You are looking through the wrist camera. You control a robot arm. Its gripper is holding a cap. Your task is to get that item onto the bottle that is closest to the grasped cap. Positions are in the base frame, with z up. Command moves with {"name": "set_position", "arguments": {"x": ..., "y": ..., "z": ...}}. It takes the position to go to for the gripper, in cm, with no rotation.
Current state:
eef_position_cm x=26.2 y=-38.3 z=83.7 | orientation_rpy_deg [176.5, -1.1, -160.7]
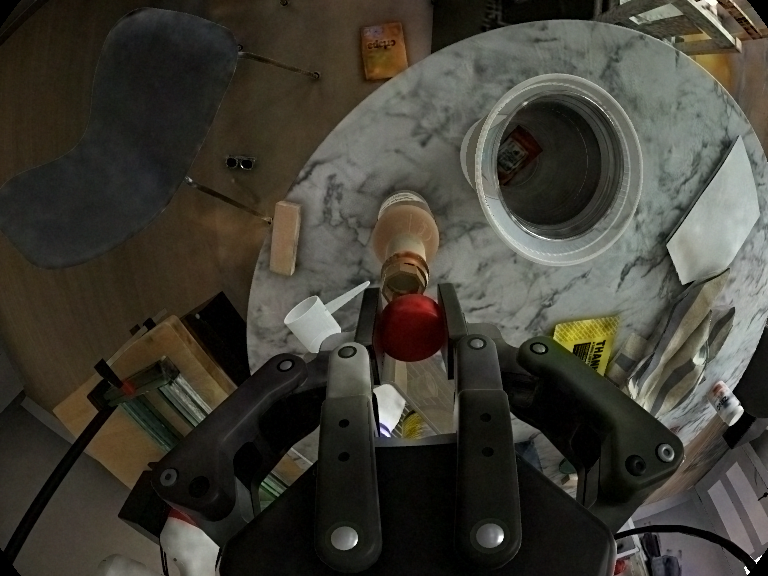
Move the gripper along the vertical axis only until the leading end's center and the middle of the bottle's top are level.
{"name": "set_position", "arguments": {"x": 26.2, "y": -38.3, "z": 81.0}}

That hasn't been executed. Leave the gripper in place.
{"name": "set_position", "arguments": {"x": 26.2, "y": -38.3, "z": 83.7}}

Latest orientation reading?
[176.5, -1.1, -160.7]
